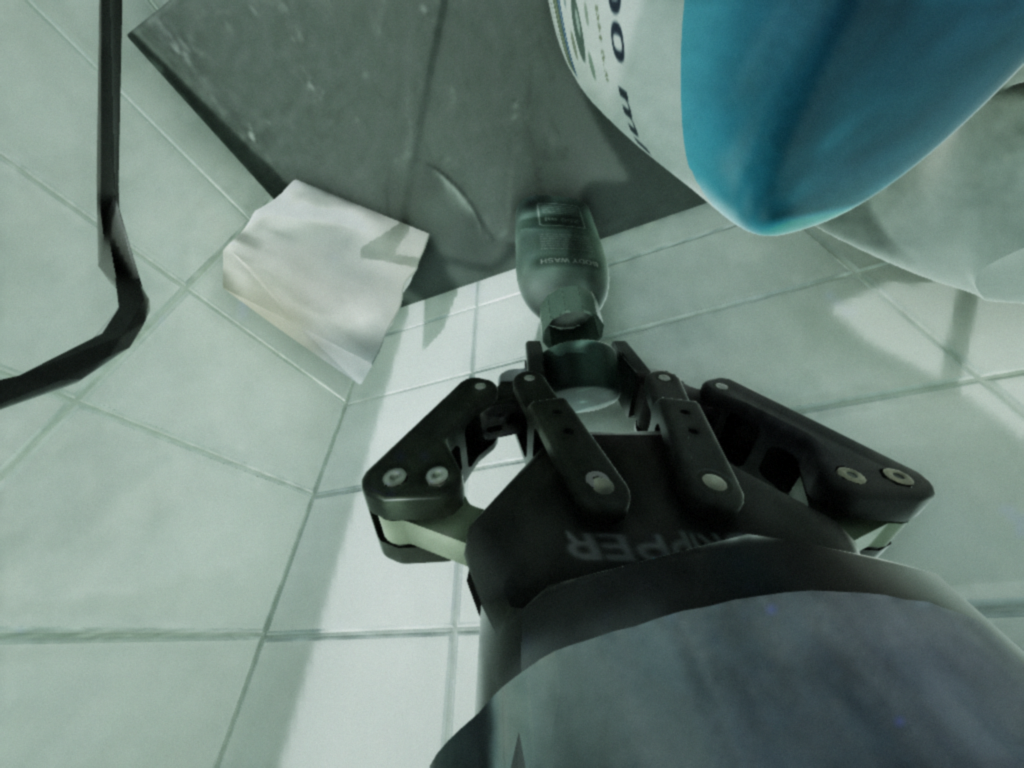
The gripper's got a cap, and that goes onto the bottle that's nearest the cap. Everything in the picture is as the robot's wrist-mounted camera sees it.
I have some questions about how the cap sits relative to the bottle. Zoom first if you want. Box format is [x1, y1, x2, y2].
[480, 280, 630, 430]
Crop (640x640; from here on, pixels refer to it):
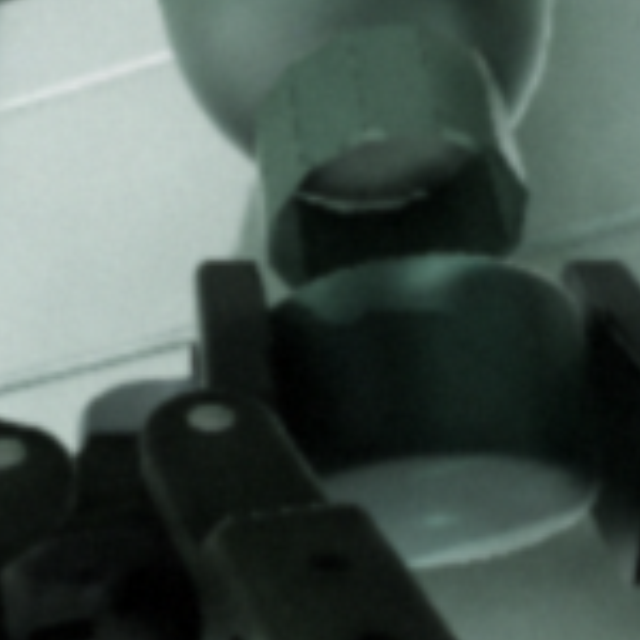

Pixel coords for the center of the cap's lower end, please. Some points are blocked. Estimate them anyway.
[411, 329]

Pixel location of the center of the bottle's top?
[394, 229]

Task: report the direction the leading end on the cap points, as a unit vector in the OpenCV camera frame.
[0.00, -0.90, 0.43]

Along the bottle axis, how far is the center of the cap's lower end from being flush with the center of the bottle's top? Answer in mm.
18.6 mm

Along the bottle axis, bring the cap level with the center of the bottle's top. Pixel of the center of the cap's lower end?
[390, 219]

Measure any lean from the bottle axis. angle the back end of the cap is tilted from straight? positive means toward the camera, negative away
-12°

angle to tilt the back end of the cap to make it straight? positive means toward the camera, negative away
+12°

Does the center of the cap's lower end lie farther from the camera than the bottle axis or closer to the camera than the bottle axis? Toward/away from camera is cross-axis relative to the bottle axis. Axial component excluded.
closer

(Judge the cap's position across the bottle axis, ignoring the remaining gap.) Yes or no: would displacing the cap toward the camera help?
No

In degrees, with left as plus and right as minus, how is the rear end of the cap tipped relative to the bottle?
+4°

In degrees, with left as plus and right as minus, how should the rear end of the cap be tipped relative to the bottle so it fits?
-4°
